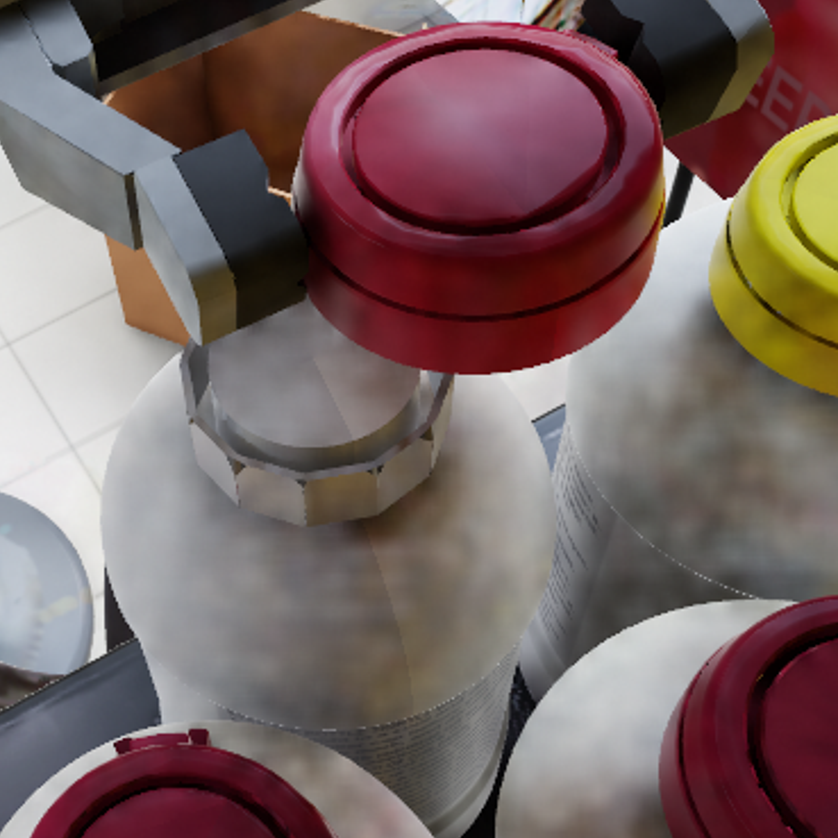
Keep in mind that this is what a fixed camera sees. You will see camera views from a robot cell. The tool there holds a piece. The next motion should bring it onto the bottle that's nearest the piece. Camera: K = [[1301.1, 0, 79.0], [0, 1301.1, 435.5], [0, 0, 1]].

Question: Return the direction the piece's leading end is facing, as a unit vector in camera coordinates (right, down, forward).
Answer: [0.19, 0.54, 0.82]
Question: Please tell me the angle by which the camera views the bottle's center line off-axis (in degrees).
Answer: 36 deg
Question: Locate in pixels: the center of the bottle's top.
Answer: (313, 358)
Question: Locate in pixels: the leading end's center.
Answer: (474, 231)
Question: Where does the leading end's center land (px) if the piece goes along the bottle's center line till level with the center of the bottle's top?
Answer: (461, 354)
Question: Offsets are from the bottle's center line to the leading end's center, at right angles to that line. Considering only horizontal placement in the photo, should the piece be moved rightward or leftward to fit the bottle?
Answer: It should be moved leftward.
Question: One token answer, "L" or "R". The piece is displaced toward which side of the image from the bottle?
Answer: R
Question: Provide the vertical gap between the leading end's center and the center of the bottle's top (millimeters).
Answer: 26.4 mm
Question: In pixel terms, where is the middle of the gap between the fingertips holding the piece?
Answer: (486, 210)
